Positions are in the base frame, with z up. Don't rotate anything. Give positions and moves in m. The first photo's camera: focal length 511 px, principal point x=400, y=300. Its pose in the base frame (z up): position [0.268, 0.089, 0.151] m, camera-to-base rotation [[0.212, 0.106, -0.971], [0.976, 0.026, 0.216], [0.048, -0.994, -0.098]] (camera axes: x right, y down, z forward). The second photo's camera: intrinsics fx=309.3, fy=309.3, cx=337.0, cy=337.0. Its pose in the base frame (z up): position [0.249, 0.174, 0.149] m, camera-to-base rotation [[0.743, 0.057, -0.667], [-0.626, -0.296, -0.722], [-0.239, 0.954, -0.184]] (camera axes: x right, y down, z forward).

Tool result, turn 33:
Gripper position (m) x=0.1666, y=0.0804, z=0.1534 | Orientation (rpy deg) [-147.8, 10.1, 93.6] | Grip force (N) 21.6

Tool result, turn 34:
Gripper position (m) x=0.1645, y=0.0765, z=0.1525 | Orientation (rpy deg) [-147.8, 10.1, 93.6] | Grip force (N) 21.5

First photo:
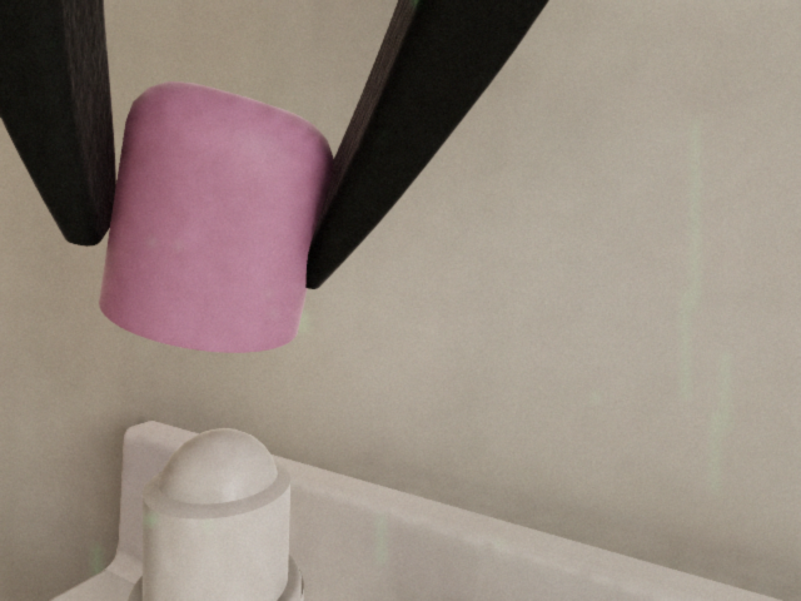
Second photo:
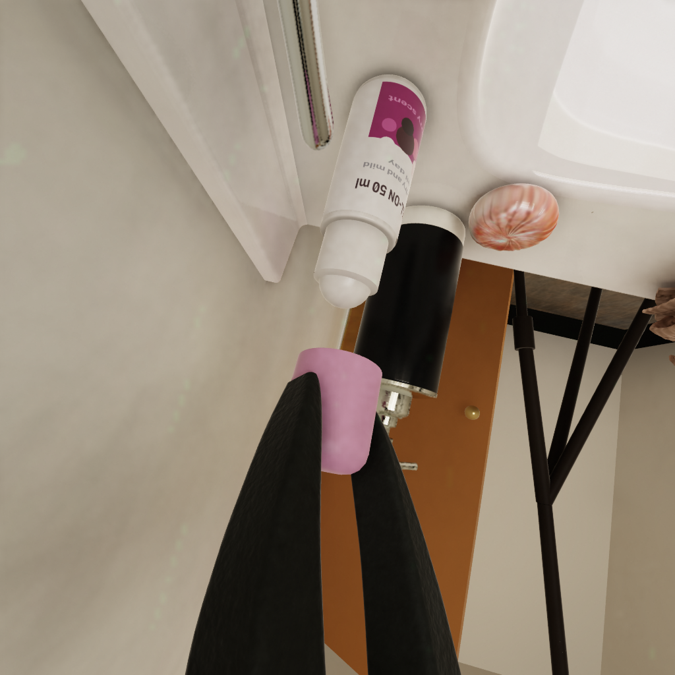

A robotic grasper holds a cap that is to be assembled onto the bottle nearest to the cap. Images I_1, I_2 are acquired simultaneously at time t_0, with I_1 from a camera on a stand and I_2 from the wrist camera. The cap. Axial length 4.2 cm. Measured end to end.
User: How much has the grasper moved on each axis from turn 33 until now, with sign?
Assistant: x=-0.0021, y=-0.0039, z=-0.0009
